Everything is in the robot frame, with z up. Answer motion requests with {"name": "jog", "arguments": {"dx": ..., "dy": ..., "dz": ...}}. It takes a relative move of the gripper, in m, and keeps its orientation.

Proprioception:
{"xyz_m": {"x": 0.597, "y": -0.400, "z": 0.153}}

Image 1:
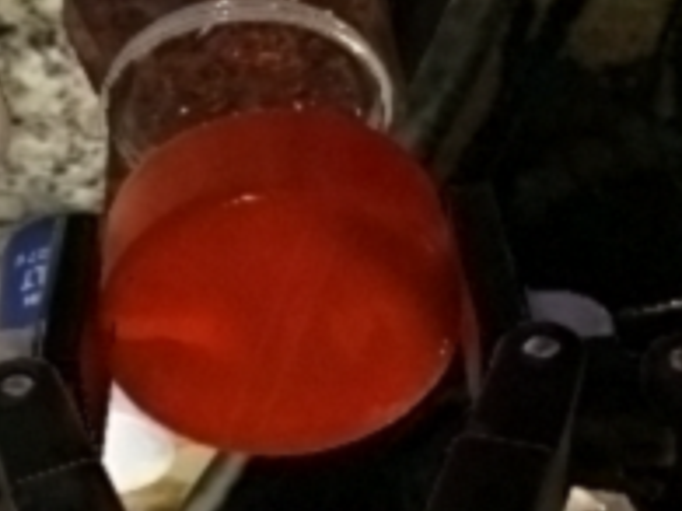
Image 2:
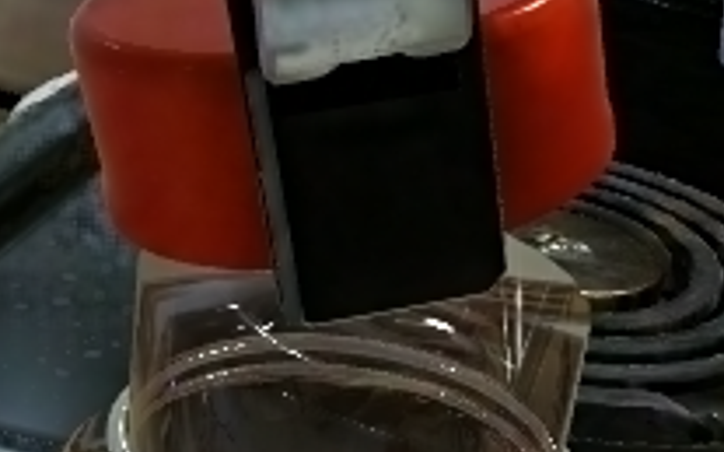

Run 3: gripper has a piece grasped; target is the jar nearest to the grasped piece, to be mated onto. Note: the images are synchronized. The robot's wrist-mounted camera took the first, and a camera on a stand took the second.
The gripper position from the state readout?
{"x": 0.597, "y": -0.400, "z": 0.153}
